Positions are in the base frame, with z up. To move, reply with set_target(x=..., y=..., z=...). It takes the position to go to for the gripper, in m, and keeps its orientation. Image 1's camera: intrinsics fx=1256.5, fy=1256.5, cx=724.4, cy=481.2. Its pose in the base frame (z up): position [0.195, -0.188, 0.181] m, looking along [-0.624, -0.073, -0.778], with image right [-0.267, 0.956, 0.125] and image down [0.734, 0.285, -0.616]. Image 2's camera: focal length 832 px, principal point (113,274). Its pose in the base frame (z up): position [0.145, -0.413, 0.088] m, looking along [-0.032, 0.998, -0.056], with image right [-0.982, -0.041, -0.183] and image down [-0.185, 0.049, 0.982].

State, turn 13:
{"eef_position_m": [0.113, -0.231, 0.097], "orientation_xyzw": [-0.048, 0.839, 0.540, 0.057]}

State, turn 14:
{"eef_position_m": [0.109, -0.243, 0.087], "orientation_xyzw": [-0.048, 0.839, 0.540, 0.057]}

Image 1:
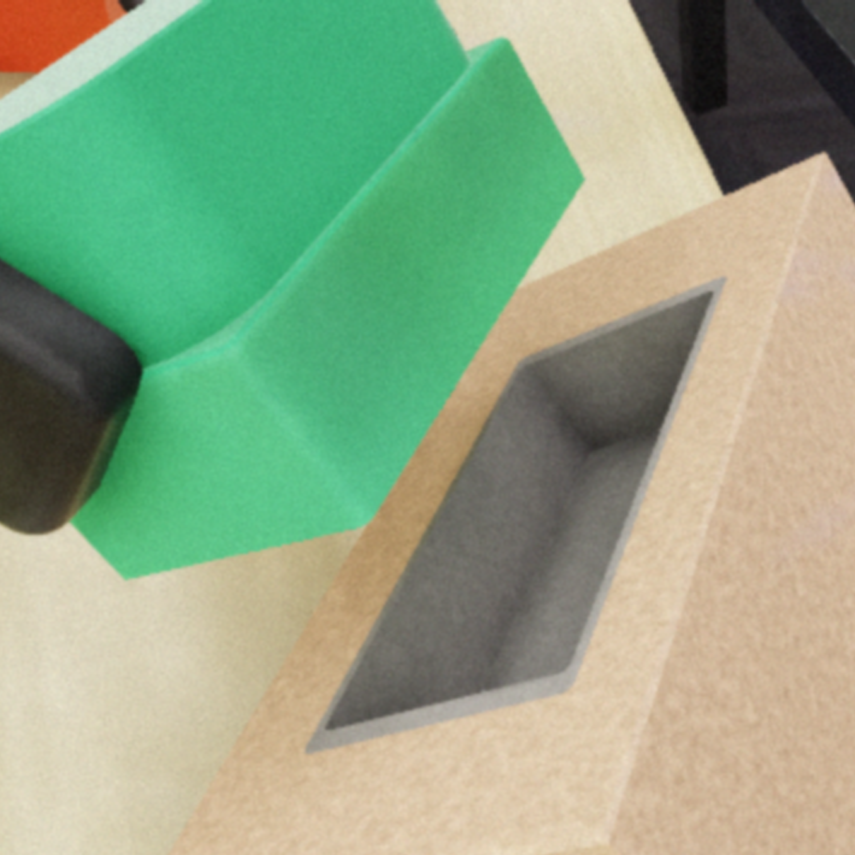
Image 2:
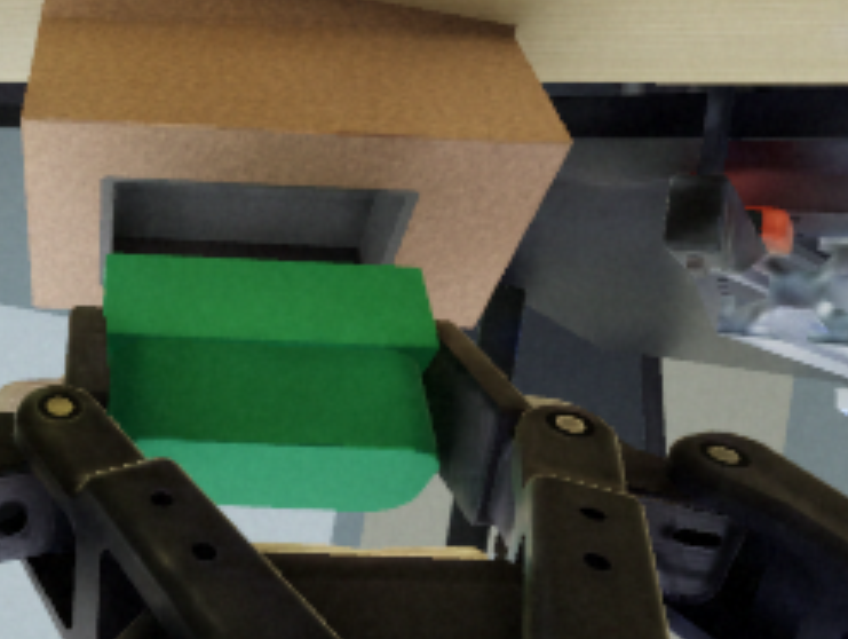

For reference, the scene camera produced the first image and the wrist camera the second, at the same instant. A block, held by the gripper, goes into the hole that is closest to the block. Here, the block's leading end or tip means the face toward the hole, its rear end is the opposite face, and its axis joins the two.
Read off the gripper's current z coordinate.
0.087 m
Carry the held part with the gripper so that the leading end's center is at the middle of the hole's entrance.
set_target(x=0.109, y=-0.225, z=0.071)
